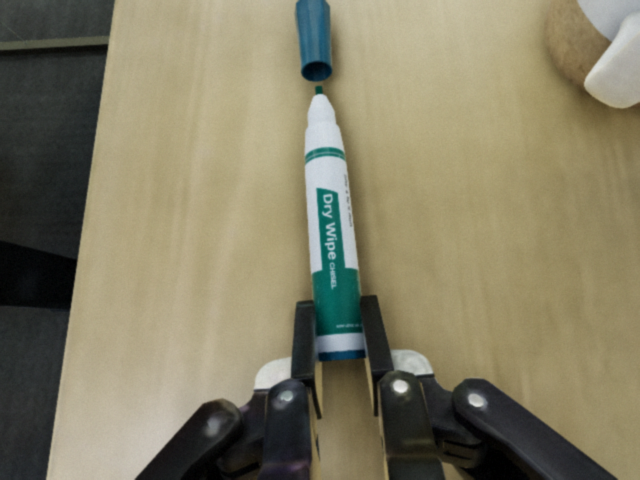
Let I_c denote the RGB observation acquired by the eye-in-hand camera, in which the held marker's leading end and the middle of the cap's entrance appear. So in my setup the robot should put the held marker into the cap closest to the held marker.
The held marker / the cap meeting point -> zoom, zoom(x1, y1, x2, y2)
zoom(270, 30, 380, 140)
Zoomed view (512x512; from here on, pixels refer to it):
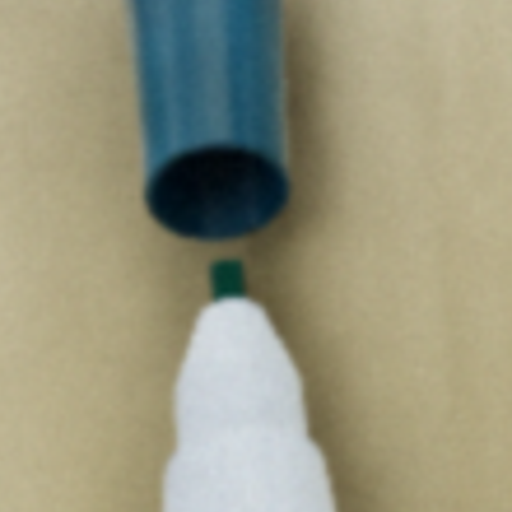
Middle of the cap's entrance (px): (217, 193)
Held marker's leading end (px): (226, 261)
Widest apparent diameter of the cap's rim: 131 px
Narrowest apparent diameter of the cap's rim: 88 px
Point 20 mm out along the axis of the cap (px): (231, 372)
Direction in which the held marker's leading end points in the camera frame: [-0.07, -0.95, 0.30]
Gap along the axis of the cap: 0.006 m
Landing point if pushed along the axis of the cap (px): (222, 207)
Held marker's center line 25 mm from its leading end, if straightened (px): (244, 488)

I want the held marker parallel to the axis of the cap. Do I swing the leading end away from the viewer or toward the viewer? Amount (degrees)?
Toward, 3°

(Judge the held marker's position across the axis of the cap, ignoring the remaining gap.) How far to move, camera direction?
2 mm toward the camera.
